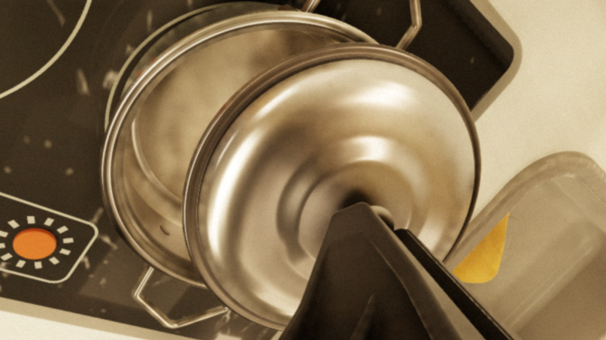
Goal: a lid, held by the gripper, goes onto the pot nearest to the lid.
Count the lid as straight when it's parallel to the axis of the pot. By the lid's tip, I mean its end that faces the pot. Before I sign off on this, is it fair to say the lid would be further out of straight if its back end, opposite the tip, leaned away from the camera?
No
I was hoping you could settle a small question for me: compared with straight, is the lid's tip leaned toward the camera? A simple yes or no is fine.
No
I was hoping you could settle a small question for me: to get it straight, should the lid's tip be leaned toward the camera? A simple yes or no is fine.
Yes
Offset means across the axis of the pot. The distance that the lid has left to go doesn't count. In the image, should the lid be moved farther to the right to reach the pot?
No
